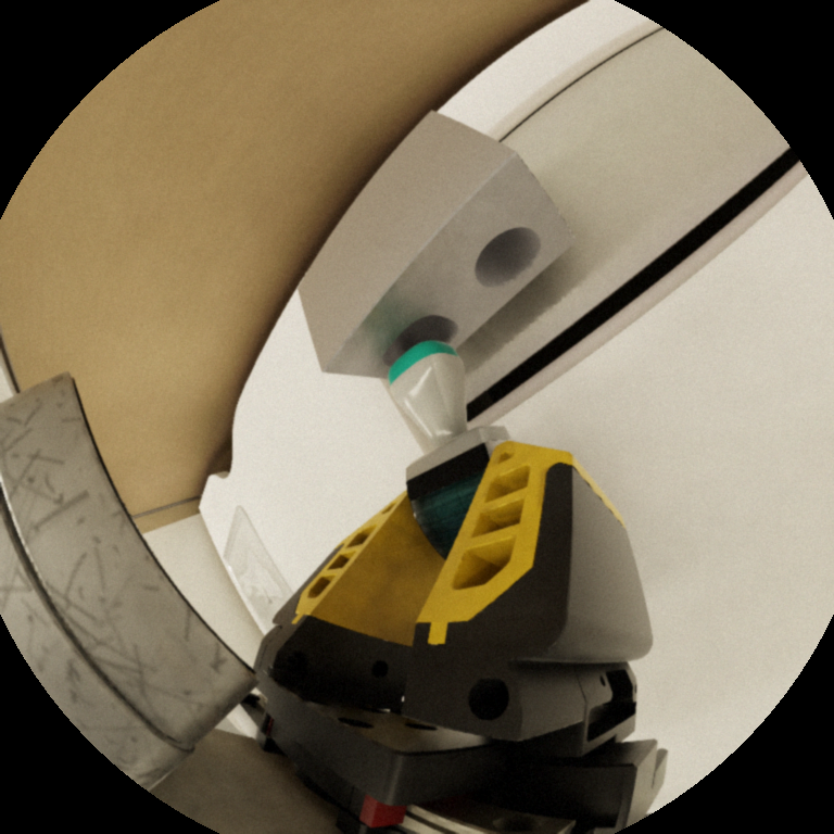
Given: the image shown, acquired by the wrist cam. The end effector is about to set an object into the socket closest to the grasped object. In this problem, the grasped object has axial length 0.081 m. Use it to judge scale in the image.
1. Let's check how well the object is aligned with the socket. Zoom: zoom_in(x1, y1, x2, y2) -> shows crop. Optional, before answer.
zoom_in(320, 280, 630, 590)
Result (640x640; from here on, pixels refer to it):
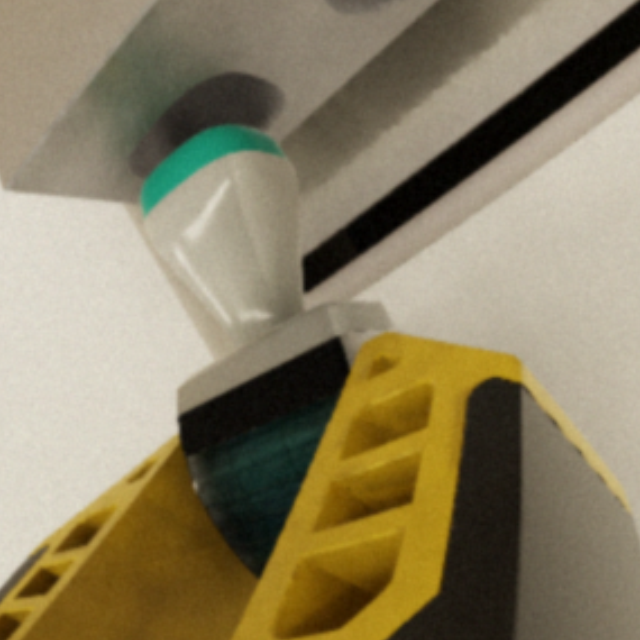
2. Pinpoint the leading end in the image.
x=202, y=156
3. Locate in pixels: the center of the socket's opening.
x=208, y=133
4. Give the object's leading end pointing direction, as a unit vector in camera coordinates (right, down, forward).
[-0.32, -0.89, 0.31]
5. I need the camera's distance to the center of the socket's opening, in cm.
12.3 cm
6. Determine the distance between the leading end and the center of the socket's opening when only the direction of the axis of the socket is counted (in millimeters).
2.6
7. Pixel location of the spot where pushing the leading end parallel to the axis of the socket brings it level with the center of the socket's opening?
x=196, y=146
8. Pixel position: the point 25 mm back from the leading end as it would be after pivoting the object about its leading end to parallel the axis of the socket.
x=259, y=268
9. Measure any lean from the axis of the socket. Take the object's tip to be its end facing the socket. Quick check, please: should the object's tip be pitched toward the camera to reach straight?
No
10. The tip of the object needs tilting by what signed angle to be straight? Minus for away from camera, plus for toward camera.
-2°
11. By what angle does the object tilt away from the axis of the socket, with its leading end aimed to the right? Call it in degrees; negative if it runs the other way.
+5
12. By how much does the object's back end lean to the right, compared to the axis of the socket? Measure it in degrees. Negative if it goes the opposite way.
-5
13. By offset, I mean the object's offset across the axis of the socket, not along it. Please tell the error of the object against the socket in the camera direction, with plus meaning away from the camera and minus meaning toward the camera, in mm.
+2.2 mm
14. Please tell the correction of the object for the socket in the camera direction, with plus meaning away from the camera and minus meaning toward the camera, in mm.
-2.2 mm
